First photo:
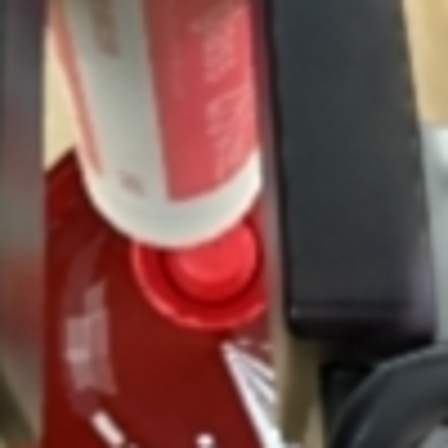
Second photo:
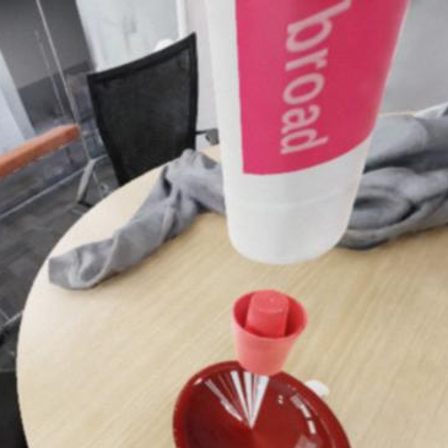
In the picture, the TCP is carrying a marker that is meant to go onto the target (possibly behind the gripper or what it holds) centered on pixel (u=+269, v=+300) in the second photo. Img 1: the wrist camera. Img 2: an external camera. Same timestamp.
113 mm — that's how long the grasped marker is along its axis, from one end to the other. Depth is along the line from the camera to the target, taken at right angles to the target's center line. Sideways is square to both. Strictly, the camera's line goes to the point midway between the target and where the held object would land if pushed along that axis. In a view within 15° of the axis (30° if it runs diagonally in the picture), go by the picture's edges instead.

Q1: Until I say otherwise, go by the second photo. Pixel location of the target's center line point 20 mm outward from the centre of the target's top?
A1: (280, 239)
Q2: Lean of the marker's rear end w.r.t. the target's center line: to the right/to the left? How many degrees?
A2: left, 4°
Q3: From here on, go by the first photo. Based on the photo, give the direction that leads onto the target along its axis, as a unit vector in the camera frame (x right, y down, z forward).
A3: [0.05, 0.31, 0.95]
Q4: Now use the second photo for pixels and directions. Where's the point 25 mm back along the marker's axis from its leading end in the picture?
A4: (293, 74)
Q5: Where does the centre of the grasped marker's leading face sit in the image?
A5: (282, 230)
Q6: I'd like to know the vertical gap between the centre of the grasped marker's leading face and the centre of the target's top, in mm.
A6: 27.3 mm
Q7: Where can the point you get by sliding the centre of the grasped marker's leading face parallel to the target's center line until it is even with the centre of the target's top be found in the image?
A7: (266, 319)
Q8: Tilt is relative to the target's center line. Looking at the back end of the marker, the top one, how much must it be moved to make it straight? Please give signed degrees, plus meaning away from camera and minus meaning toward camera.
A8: +7°
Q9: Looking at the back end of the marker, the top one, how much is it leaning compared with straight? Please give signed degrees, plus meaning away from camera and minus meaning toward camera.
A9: -7°
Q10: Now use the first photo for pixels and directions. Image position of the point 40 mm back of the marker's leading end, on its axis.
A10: (157, 19)
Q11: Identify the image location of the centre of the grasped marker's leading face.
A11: (174, 159)
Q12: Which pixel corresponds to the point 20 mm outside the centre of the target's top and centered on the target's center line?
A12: (209, 226)
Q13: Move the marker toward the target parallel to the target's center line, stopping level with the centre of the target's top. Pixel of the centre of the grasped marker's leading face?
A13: (179, 191)
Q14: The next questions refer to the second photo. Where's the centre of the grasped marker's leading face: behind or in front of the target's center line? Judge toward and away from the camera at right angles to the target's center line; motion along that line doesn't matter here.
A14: in front
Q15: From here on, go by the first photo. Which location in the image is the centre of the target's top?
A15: (210, 243)
